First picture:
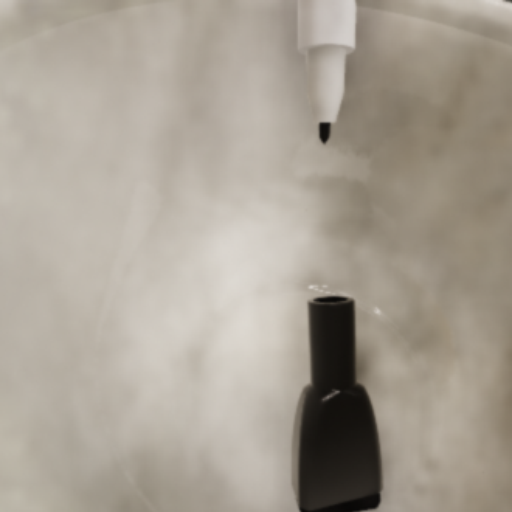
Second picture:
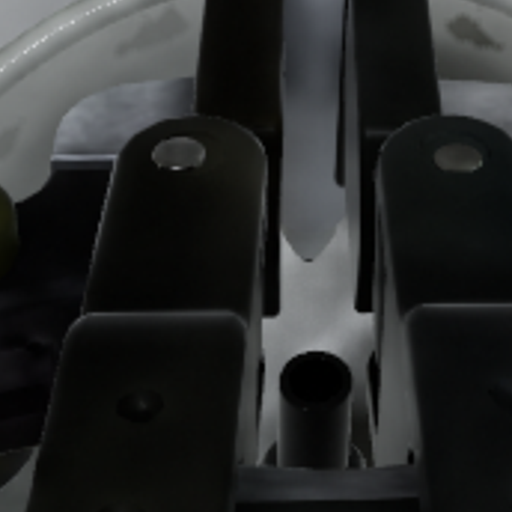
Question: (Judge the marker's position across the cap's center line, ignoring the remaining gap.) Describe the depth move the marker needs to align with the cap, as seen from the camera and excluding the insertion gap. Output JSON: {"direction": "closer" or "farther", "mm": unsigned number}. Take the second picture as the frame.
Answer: {"direction": "farther", "mm": 5.0}
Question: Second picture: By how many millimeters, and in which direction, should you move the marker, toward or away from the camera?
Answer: 5.0 mm away from the camera
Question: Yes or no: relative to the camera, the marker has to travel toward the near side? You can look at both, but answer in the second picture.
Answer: No
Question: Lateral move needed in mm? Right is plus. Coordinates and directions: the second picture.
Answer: 1.6 mm
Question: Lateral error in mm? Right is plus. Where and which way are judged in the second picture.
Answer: -1.6 mm
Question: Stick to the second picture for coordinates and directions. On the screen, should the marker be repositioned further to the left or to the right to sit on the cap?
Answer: It should be repositioned further to the right.
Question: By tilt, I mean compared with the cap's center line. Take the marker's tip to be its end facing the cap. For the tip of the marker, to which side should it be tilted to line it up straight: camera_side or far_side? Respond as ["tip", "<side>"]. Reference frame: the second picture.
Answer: ["tip", "camera_side"]
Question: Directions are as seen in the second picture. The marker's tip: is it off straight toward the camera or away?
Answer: Away, by 12°.
